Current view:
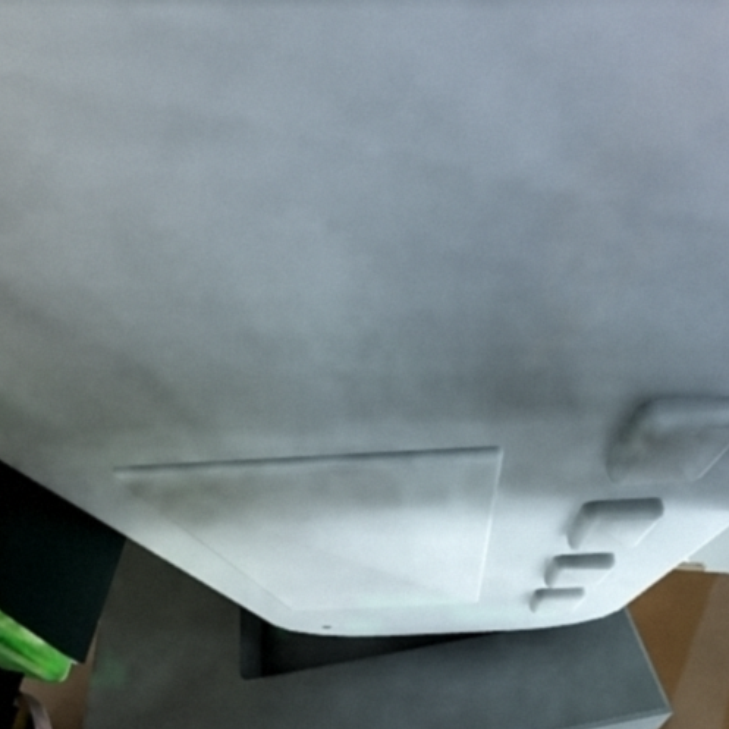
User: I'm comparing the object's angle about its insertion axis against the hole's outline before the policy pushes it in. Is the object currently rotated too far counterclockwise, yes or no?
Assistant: No.
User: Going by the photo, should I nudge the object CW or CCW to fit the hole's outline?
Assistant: Nudge it 9° CCW.
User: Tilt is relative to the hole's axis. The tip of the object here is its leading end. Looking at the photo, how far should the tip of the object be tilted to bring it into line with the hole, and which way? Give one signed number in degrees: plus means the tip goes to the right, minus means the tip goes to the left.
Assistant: -2°
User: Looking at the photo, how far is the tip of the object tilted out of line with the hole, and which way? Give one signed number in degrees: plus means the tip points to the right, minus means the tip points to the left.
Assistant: 2°
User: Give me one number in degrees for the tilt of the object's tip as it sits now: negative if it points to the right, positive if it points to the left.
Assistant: -2°
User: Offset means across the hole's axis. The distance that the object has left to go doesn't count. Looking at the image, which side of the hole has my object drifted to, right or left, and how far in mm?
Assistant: Right, 15.9 mm
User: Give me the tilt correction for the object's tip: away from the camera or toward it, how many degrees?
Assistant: Toward the camera, 16°
